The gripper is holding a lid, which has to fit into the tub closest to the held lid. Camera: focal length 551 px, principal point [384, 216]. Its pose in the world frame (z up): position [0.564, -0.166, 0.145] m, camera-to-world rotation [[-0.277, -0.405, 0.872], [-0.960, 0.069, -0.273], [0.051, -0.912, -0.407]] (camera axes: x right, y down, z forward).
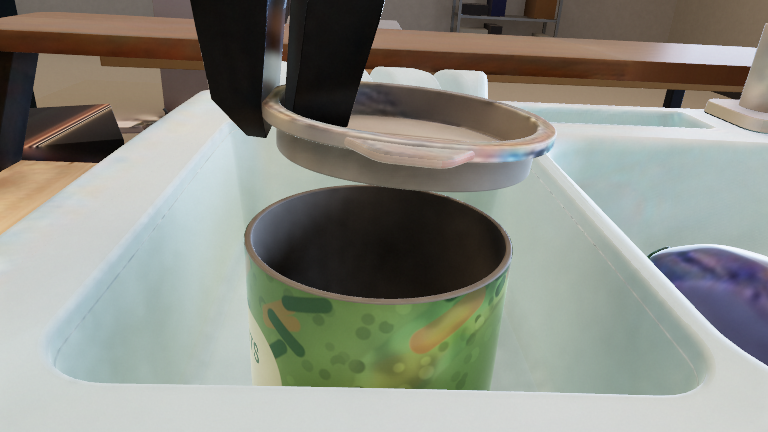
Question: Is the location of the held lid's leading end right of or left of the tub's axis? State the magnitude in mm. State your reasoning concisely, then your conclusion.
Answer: Lower end at [403, 150], tub at [379, 230]
Gap along the axis ≈ 19.0 mm
Pushed straight in, it lands at [398, 225]
Its miss has a component of 18.9 px right
Scale that way ≈ 4.18 px/mm
Offset = 18.9 / 4.18 = 4.5 mm
Answer: Right, 4.5 mm

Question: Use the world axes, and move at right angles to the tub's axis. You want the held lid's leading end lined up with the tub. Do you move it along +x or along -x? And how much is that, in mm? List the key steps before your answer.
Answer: Move right ≈ -4.5 mm, along [-0.31, -0.95, 0.00]
Move farther from the camera ≈ -3.3 mm, along [0.95, -0.31, 0.00]
x: -4.5 × -0.31 + -3.3 × 0.95 = -1.7 mm
Answer: -x, 1.7 mm

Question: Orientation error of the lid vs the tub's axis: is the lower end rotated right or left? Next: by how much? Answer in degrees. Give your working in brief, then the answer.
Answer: Lower end at [403, 150]
10 mm back along its center line: [409, 107]
If it were straight, that would be at [406, 107]
The difference has a component of 2.6 px right
At about 4.53 px/mm, that's 2.6 / 4.53 = 0.6 mm
Its tail end leans asin(0.6 / 10) = 3° that way, so its lower end points left
Answer: Left, 3 degrees

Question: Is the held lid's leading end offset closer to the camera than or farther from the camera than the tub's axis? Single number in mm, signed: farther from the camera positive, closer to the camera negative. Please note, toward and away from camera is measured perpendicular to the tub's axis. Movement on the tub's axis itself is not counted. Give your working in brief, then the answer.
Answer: Lower end at [403, 150], tub at [379, 230]
Gap along the axis ≈ 19.0 mm
Pushed straight in, it lands at [398, 225]
Its miss has a component of 5.9 px farther from the camera
Scale that way ≈ 1.78 px/mm
Offset = 5.9 / 1.78 = 3.3 mm
Answer: 3.3

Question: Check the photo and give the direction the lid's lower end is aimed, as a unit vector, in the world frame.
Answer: [-0.01, 0.06, -1.00]

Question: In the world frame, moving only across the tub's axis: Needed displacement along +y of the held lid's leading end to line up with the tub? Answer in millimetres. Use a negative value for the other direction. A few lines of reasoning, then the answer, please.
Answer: Move right ≈ -4.5 mm, along [-0.31, -0.95, 0.00]
Move farther from the camera ≈ -3.3 mm, along [0.95, -0.31, 0.00]
y: -4.5 × -0.95 + -3.3 × -0.31 = 5.3 mm
Answer: 5.3

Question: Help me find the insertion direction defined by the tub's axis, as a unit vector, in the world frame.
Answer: [0.00, 0.00, -1.00]

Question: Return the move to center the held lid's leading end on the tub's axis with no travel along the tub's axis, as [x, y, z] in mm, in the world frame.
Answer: [-1.8, 5.3, 0.0]

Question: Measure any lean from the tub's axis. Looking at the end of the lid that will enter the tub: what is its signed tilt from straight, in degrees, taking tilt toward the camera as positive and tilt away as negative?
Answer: 2°

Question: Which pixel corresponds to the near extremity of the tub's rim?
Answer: [372, 298]

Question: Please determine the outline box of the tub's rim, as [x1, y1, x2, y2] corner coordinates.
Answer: [252, 185, 505, 298]

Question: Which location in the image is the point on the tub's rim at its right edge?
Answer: [504, 238]

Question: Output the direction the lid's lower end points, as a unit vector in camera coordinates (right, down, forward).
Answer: [-0.11, 0.92, 0.38]
